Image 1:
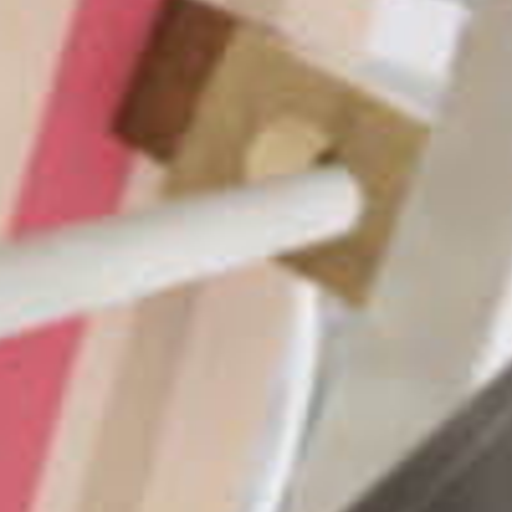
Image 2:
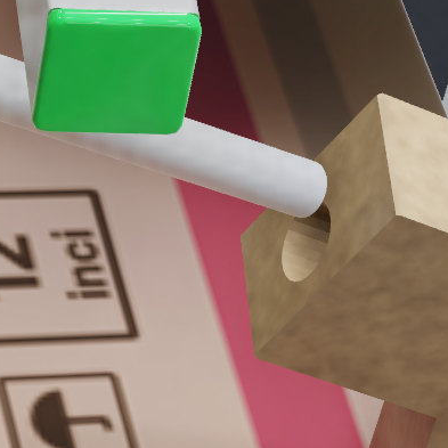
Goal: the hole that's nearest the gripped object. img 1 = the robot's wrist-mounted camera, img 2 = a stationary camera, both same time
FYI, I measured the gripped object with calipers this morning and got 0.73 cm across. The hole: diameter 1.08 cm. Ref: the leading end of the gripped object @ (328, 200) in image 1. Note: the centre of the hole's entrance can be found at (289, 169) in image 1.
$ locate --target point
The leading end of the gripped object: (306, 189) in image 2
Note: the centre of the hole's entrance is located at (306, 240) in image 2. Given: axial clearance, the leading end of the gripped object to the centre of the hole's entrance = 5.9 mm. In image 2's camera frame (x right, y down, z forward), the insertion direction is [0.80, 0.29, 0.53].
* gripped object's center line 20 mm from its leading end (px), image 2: (188, 150)
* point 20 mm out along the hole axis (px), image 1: (202, 143)
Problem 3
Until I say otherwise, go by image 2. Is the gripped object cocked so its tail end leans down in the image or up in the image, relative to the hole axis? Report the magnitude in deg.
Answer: down, 1°
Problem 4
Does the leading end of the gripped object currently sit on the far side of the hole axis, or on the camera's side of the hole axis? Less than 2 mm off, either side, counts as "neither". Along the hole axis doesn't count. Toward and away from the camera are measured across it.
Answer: camera's side
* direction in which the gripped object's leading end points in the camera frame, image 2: [0.67, 0.22, 0.70]
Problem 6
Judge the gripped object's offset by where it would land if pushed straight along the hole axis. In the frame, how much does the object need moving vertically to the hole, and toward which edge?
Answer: 6 mm, toward the bottom edge
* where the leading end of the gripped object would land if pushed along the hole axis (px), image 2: (344, 203)
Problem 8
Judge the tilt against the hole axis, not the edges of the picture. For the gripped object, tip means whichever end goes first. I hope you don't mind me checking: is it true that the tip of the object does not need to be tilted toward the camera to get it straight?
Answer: No
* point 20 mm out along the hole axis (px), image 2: (173, 193)
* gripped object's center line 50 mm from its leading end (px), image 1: (106, 260)
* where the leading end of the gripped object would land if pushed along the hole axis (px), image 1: (352, 206)
